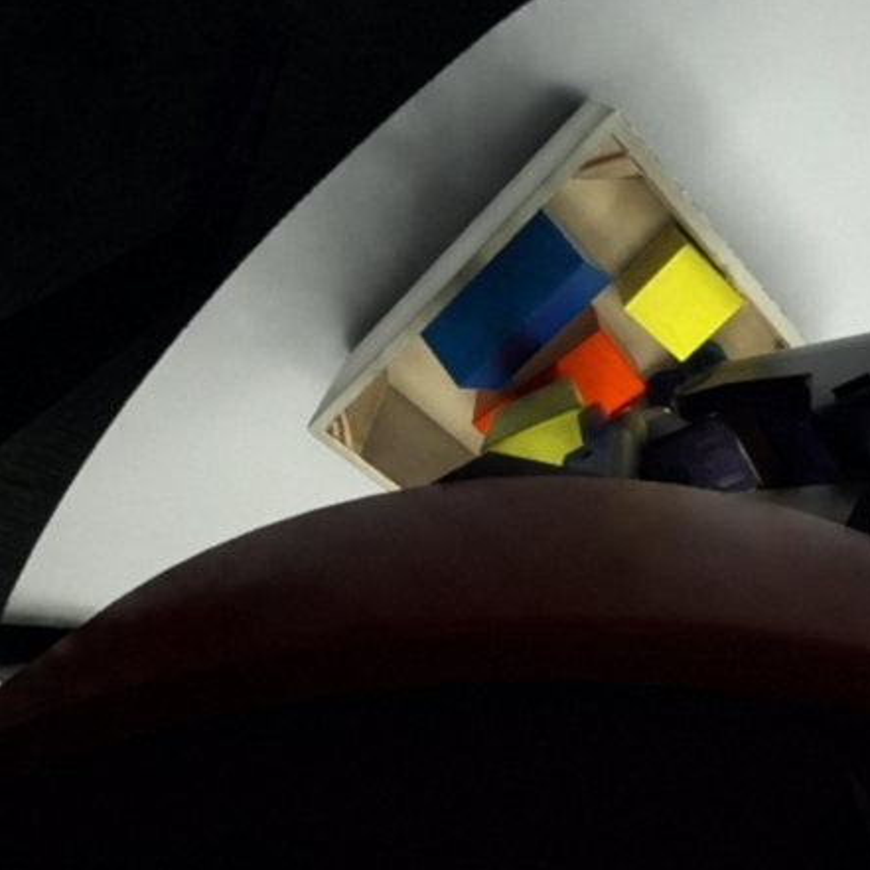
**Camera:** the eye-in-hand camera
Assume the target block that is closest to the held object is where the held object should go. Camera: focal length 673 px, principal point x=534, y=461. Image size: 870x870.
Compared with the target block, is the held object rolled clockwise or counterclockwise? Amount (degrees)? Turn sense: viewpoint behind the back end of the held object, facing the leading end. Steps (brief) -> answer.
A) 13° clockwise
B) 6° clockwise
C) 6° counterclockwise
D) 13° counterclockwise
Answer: Across its leading end, its midline runs from x=511, y=448 to x=588, y=412
Matched to the target block, that would run from x=516, y=456 to x=583, y=404
So it's rolled about 13° clockwise
So: A
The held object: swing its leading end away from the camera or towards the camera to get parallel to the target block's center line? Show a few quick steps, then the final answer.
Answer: Leading end at x=550, y=430
30 mm back along its center line: x=550, y=450
If it were straight, that would be at x=553, y=478
The difference has a component of 25.1 px towards the camera
At about 2.85 px/mm, that's 25.1 / 2.85 = 8.8 mm
Its back end leans asin(8.8 / 30) = 17° that way, so its leading end points away from the camera
So: Towards
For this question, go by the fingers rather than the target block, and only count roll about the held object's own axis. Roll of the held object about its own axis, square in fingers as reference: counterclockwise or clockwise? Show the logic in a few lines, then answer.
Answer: Across its leading end, its midline runs from x=511, y=448 to x=588, y=412
Square in the fingers, that would run from x=513, y=451 to x=587, y=409
So it's rolled about 5° clockwise
So: Clockwise
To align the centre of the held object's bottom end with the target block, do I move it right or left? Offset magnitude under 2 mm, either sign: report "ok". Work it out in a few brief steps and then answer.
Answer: Leading end at x=550, y=430, target block at x=557, y=406
Gap along the axis ≈ 18.0 mm
Pushed straight on, it lands at x=548, y=406
Its miss has a component of 9.4 px left
Scale that way ≈ 2.76 px/mm
Offset = 9.4 / 2.76 = 3.4 mm
So: Right
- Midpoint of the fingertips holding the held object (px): x=551, y=468
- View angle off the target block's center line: 27°
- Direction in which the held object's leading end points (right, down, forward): [0.01, -0.24, 0.97]
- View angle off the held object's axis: 12°
